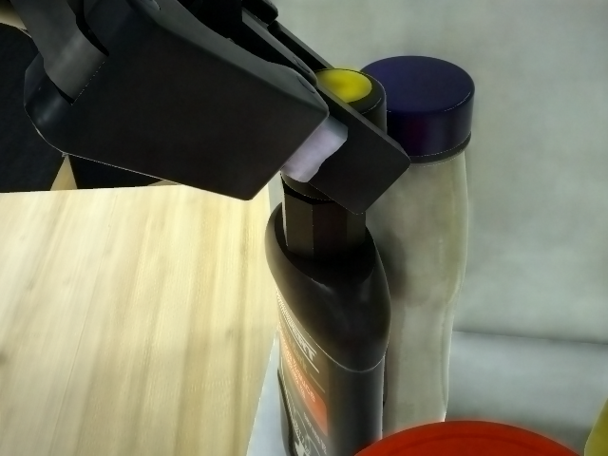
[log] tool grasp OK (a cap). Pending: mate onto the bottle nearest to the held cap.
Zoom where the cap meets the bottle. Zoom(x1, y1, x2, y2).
zoom(220, 50, 430, 260)
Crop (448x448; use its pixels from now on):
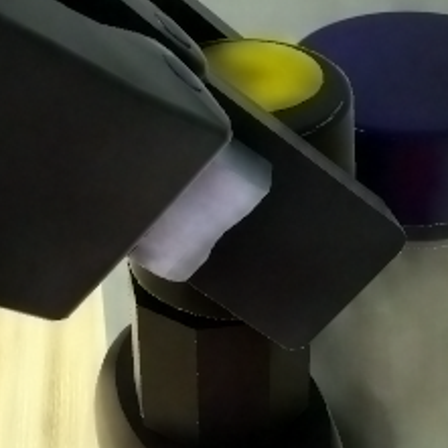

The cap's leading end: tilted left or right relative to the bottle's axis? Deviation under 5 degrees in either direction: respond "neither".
neither

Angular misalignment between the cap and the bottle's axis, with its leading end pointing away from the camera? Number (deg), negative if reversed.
0

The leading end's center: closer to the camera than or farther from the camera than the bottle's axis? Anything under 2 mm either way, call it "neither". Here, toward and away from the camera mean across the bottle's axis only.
neither
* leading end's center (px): (242, 252)
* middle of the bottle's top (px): (218, 272)
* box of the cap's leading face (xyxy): [127, 190, 356, 322]
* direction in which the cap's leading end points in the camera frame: [0.02, 0.77, 0.63]
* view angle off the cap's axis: 55 degrees
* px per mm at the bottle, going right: 7.1
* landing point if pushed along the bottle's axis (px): (242, 267)
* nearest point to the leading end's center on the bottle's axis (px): (217, 258)
